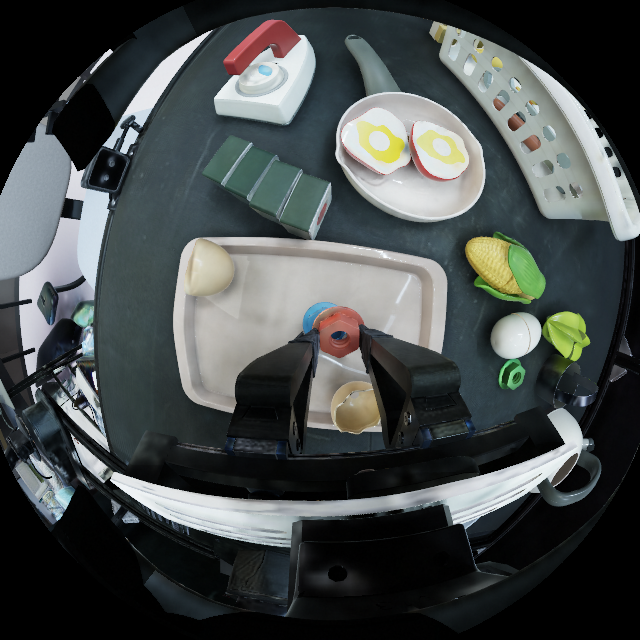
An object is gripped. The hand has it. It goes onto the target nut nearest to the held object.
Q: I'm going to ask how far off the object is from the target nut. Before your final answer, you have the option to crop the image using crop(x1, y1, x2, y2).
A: crop(290, 280, 400, 390)
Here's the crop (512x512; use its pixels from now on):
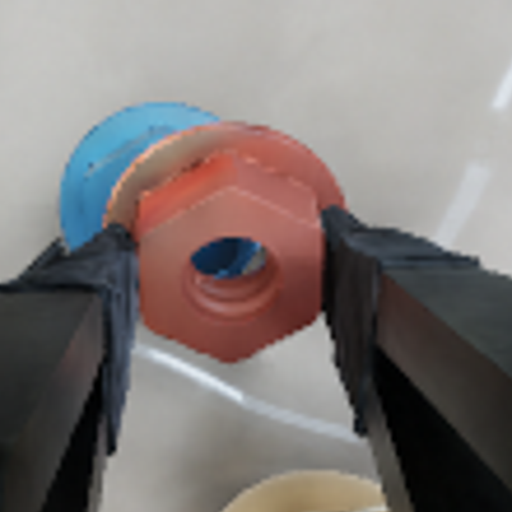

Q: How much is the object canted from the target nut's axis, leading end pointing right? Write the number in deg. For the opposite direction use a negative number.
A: -2

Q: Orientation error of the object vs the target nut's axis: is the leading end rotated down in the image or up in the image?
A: Up

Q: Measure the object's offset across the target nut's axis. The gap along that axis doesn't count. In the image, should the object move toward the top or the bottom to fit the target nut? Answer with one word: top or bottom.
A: bottom

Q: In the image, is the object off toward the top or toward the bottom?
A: Top

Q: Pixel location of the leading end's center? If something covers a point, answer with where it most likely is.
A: (226, 232)

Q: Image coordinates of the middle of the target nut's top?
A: (160, 221)

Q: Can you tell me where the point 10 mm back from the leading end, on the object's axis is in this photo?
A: (230, 269)

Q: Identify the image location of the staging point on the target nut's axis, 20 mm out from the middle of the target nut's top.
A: (156, 252)

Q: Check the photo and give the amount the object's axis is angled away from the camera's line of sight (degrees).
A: 29°

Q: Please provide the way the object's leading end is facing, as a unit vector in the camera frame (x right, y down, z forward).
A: [0.02, -0.44, 0.90]

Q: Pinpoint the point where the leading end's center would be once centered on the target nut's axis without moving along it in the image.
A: (157, 243)

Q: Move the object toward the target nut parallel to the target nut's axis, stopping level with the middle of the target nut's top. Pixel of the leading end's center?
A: (223, 211)
